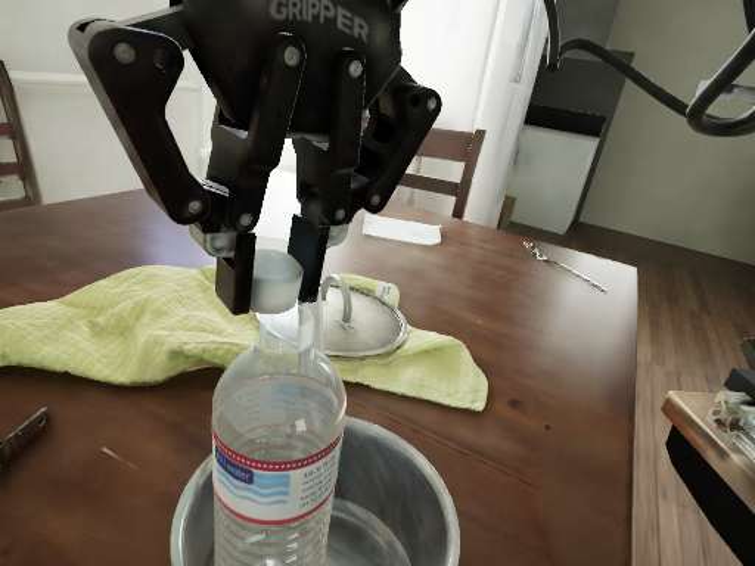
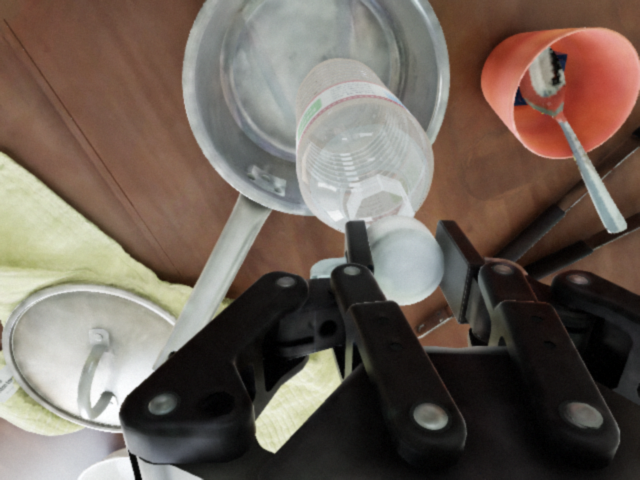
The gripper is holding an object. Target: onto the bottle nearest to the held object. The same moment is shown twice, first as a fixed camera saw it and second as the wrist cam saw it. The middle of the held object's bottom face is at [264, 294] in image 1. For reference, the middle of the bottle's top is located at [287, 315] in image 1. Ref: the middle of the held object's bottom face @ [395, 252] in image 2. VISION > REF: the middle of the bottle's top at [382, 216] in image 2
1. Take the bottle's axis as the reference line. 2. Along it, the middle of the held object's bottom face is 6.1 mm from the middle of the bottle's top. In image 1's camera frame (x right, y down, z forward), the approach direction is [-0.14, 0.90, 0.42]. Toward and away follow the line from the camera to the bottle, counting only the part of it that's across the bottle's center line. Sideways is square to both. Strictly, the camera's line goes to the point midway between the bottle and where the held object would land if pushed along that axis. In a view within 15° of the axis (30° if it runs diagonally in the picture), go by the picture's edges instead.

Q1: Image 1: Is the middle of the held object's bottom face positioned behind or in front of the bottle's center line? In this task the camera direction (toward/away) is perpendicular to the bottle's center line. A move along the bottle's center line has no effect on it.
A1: behind
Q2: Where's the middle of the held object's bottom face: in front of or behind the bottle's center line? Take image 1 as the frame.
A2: behind
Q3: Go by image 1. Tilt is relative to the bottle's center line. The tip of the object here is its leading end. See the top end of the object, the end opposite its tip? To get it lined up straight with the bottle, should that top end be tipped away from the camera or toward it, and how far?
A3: Away from the camera, 8 degrees.
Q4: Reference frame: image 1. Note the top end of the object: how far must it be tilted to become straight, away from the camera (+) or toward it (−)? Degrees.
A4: 8°
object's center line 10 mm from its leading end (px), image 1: [268, 276]
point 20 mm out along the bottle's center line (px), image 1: [289, 275]
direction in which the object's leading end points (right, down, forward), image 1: [-0.28, 0.81, 0.51]
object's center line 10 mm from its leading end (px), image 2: [400, 262]
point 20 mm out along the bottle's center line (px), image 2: [392, 243]
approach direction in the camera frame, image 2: [-0.05, -0.49, 0.87]
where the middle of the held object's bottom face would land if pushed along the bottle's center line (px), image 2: [392, 244]
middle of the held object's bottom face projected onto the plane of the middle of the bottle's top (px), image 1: [264, 306]
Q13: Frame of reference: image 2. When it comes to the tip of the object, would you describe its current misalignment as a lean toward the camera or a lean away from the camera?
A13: Away
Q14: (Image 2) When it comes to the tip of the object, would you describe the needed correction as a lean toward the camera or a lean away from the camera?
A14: Toward
